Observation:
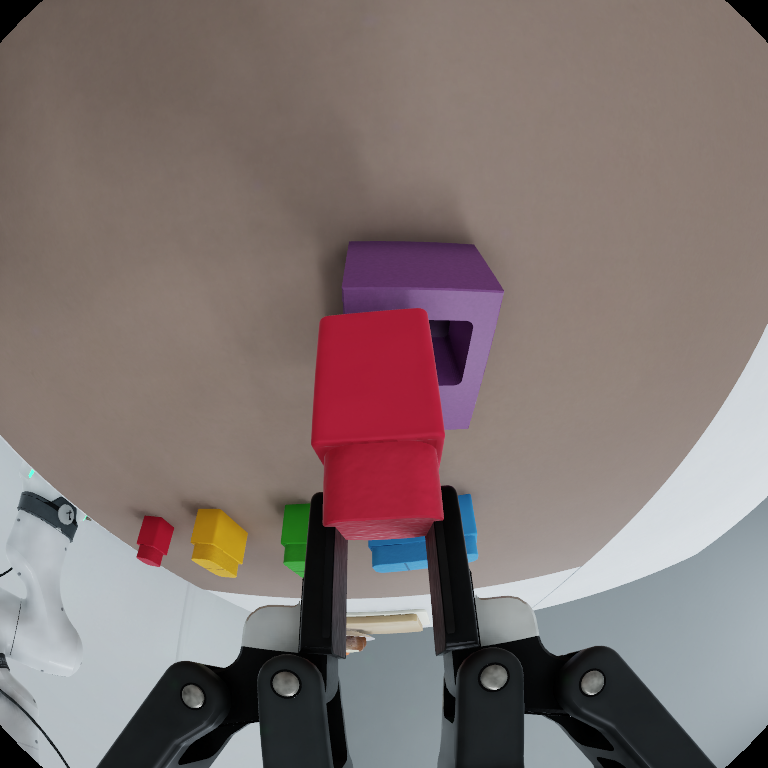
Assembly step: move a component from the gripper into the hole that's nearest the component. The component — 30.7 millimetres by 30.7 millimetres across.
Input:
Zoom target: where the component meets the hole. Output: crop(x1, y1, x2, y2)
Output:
crop(190, 160, 650, 620)
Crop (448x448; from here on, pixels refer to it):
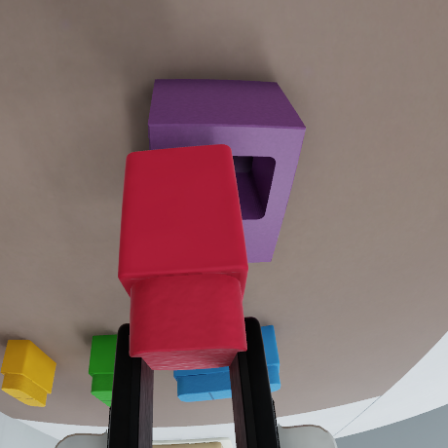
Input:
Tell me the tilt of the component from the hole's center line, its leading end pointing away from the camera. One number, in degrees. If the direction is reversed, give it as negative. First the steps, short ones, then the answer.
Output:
If it were straight, the component would be seen about 37° from end-on
It's seen about 49° from end-on
Its rear end leans 49 - 37 = 12° farther from the camera, so its leading end points closer to the camera
Final answer: -12
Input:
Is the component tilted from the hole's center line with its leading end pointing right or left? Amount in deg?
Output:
1° right
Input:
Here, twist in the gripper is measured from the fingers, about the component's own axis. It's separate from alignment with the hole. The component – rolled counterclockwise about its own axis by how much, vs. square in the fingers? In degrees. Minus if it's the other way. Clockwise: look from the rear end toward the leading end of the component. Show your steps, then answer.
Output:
Across its leading end, its midline runs from (134, 186) to (230, 178)
Square in the fingers, that would run from (133, 184) to (230, 179)
So it's rolled about 3° counterclockwise
Final answer: 3
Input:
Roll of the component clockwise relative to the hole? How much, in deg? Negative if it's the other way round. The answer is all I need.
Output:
-6
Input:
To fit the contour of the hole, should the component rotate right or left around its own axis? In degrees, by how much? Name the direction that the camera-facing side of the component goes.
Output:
6° right
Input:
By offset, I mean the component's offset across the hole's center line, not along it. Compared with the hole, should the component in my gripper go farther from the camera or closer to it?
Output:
It should go farther from the camera.
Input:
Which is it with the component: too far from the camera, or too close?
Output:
Too close to the camera, 18.4 mm.
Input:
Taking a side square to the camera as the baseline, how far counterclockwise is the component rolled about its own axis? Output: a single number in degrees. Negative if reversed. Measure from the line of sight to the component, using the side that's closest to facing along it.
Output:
4
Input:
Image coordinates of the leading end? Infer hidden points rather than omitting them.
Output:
(182, 181)
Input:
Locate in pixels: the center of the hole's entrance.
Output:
(230, 190)
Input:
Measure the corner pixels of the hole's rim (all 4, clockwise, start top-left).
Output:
(190, 155), (277, 156), (263, 219), (188, 220)
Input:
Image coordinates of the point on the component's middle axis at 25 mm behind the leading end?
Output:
(185, 251)
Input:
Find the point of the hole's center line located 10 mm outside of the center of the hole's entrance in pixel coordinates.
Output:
(233, 207)
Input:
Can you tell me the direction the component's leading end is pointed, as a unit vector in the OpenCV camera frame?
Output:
[-0.04, -0.82, 0.57]
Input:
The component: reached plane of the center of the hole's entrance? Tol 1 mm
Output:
no
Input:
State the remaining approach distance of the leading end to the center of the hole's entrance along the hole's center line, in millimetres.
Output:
15.4 mm
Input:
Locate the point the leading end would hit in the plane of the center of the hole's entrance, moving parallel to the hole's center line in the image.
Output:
(181, 155)
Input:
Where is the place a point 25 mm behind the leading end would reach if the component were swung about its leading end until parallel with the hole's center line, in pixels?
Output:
(183, 240)
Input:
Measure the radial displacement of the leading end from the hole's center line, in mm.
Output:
24.6
